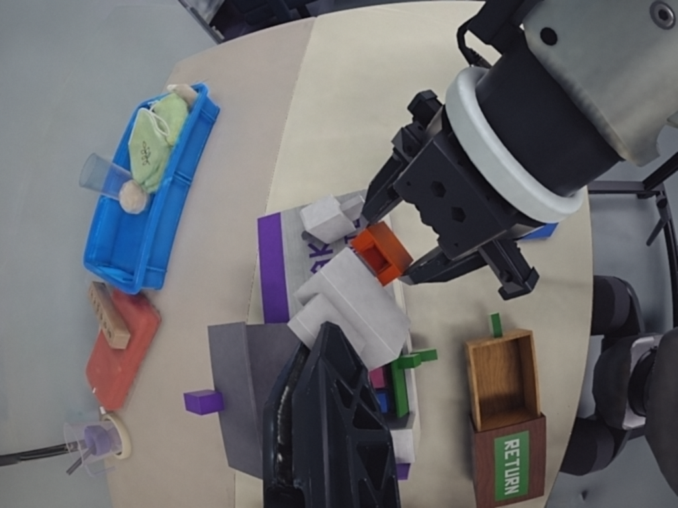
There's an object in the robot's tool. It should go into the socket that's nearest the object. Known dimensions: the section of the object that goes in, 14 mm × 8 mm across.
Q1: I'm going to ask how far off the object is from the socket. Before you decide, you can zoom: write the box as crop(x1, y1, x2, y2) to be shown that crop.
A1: crop(270, 180, 420, 330)
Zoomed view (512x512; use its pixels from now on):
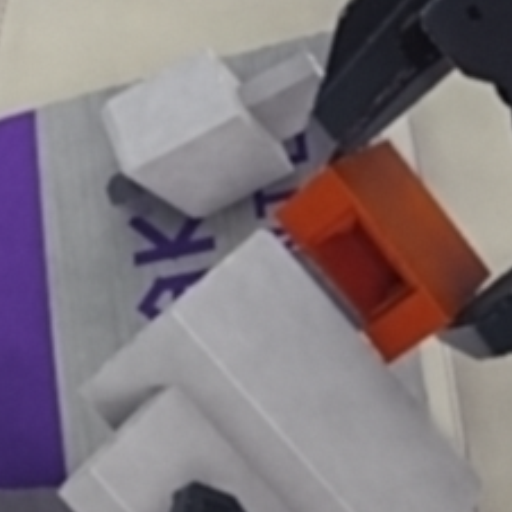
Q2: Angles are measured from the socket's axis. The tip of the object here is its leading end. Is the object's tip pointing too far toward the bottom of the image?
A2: No
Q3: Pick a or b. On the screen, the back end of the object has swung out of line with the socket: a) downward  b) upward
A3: a
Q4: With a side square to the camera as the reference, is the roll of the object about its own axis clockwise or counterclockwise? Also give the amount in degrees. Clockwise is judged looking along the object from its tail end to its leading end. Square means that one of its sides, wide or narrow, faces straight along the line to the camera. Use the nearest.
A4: 11° clockwise
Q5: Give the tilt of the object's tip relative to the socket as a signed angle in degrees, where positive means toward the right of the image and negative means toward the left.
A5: -5°
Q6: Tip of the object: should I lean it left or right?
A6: Right.
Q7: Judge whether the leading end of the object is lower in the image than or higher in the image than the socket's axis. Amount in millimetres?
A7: 2.7 mm higher
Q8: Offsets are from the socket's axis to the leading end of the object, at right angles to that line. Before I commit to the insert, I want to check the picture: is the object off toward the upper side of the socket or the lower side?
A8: It's off toward the upper side in the picture.
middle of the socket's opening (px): (359, 266)
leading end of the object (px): (321, 294)
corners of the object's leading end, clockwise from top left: (277, 274), (308, 249), (366, 315), (334, 339)
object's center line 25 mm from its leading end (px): (255, 374)
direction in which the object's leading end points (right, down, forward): [0.39, -0.36, 0.85]
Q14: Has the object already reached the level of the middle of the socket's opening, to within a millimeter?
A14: no
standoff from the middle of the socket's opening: 21.5 mm
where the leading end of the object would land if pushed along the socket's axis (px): (375, 253)
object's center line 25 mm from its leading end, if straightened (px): (238, 358)
